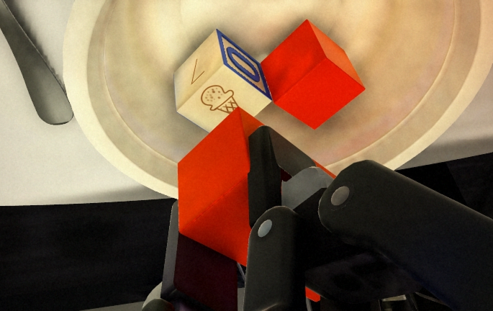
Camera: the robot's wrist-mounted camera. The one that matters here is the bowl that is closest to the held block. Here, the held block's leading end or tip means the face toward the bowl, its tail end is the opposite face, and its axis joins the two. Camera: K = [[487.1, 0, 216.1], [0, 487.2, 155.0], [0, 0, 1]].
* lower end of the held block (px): [271, 177]
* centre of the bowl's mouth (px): [282, 90]
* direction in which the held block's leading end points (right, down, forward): [-0.07, -0.65, 0.76]
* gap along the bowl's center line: 34.2 mm
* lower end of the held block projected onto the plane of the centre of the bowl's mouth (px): [258, 107]
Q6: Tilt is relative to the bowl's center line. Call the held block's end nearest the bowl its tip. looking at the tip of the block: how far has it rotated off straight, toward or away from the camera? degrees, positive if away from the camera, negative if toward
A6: +8°
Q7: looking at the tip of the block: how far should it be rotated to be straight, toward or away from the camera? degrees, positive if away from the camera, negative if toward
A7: -8°
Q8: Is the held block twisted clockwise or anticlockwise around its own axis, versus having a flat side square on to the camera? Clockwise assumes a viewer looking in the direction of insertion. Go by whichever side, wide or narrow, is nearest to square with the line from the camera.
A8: anticlockwise
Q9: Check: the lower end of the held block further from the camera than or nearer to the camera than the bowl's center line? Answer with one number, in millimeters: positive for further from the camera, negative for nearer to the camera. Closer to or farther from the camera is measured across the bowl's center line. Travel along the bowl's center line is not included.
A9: +6.2
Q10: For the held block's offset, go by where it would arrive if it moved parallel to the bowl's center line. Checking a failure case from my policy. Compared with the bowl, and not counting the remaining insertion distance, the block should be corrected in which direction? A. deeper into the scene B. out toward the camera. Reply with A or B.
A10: B
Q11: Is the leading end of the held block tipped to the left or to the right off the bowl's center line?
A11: left
